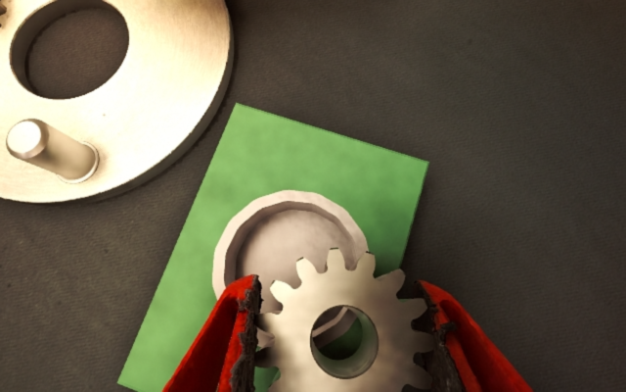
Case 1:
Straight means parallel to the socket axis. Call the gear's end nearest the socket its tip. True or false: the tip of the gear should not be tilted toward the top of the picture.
False

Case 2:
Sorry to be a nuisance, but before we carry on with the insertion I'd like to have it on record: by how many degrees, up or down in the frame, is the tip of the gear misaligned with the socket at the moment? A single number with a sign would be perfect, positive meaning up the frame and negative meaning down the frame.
-4°

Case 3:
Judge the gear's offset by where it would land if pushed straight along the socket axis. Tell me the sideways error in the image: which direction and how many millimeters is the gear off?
Right, 14.1 mm

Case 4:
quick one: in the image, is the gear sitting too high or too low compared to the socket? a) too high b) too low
b

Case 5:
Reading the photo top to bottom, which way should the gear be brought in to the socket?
Toward the top

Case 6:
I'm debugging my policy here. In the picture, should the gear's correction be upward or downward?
Upward
